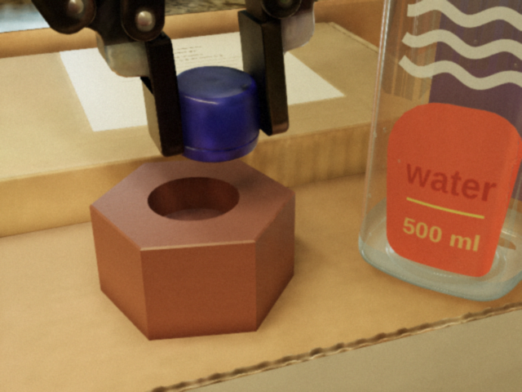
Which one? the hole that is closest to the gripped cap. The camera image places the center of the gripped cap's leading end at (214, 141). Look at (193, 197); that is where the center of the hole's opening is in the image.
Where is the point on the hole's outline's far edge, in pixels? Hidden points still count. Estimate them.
(193, 176)
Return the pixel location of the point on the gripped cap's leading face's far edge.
(212, 120)
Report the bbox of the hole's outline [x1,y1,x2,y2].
[147, 177, 239, 220]
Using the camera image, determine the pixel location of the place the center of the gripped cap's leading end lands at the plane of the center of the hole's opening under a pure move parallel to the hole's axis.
(216, 196)
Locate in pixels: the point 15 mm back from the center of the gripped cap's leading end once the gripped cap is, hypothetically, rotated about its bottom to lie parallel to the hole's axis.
(212, 98)
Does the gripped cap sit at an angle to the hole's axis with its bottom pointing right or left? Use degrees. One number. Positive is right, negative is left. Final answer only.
-1
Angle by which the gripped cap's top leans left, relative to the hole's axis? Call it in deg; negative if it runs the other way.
-1
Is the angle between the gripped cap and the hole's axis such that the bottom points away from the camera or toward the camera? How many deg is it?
Away, 5°
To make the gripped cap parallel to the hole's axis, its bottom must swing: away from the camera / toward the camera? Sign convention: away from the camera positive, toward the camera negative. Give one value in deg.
-5
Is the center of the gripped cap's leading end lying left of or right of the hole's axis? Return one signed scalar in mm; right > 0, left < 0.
+7.9
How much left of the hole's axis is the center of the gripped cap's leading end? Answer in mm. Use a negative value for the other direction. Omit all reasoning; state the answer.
-7.9
